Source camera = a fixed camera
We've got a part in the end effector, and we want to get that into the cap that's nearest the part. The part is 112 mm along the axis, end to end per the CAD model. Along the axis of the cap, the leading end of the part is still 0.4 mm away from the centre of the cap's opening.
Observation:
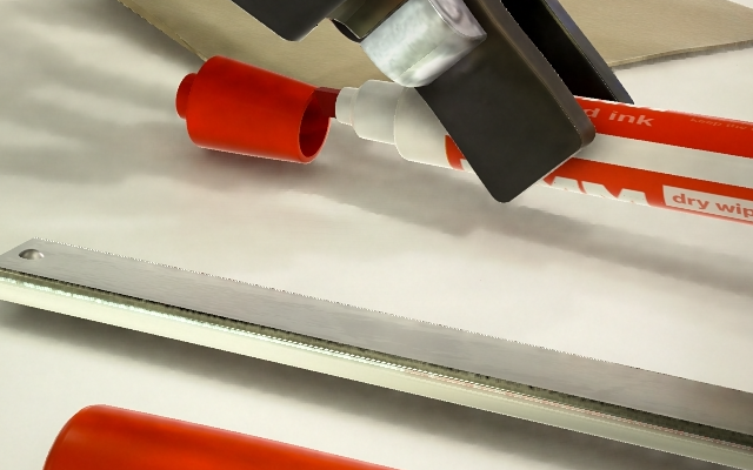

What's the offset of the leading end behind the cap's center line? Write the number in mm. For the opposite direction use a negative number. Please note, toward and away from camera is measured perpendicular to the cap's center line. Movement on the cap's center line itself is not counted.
-2.7
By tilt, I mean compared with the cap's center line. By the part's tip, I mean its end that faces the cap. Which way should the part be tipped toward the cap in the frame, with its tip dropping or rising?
rising
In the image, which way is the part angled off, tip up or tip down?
Tip down
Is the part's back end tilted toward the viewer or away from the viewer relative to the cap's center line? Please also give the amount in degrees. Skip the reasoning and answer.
toward, 1°
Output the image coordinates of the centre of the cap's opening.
(314, 126)
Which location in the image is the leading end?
(316, 95)
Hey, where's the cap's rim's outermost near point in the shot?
(300, 123)
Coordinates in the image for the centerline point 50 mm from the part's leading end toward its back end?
(561, 136)
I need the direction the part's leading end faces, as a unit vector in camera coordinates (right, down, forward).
[-0.89, -0.17, 0.43]
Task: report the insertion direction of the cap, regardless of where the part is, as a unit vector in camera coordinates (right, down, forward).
[-0.88, -0.23, 0.41]
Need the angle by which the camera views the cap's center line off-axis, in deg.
65°
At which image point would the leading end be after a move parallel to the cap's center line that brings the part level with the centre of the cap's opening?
(315, 95)
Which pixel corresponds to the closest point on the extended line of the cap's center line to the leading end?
(315, 126)
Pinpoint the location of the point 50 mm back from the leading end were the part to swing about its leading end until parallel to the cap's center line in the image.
(559, 151)
